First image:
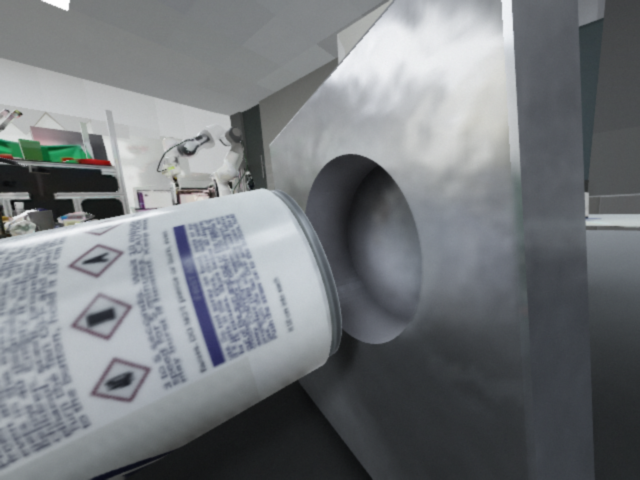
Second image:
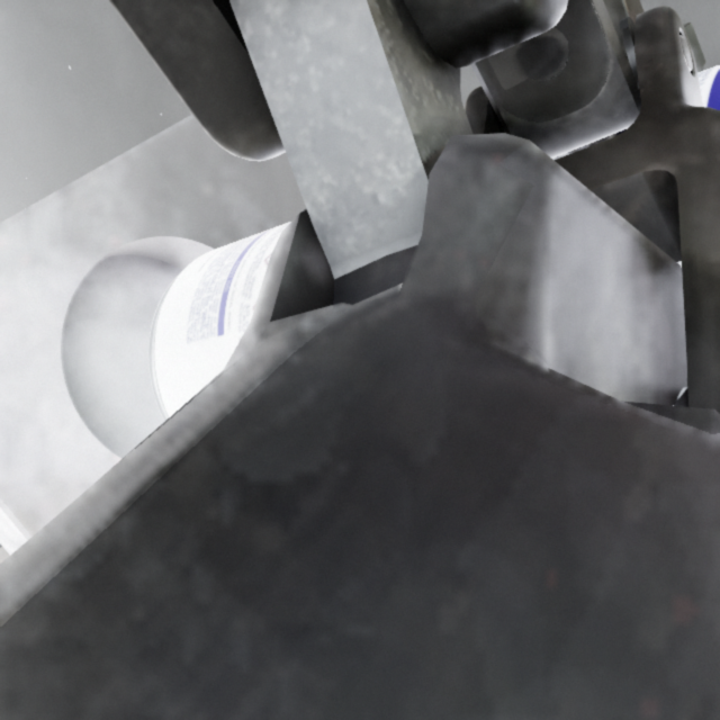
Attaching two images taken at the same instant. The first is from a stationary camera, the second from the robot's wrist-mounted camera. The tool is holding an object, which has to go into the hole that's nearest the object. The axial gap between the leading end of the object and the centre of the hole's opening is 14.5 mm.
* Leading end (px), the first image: [296, 271]
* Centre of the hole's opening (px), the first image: [343, 250]
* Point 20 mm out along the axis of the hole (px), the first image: [289, 260]
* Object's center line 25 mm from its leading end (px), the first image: [222, 299]
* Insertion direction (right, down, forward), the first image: [0.87, -0.13, 0.48]
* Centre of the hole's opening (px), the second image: [180, 353]
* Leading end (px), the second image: [244, 365]
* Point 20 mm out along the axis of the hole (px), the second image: [218, 345]
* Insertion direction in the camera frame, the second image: [-0.63, 0.10, 0.77]
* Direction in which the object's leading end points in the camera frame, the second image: [-0.74, 0.14, 0.66]
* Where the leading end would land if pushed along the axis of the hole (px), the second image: [216, 370]
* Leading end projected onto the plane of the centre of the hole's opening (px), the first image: [331, 264]
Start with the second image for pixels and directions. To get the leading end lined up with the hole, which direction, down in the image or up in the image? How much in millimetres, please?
Up, 6.3 mm
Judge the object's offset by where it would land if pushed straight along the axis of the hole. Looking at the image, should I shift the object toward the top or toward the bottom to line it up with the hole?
Shift it toward the top of the image.
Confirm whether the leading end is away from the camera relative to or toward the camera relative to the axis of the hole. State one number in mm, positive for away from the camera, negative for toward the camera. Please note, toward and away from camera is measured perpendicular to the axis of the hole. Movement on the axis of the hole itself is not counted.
9.5
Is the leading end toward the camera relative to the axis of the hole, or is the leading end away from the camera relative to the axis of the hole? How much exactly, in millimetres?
Away, 9.5 mm
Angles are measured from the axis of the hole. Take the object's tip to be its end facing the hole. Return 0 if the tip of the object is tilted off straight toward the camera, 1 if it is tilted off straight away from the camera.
0
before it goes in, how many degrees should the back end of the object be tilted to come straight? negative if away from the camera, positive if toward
+9.1°
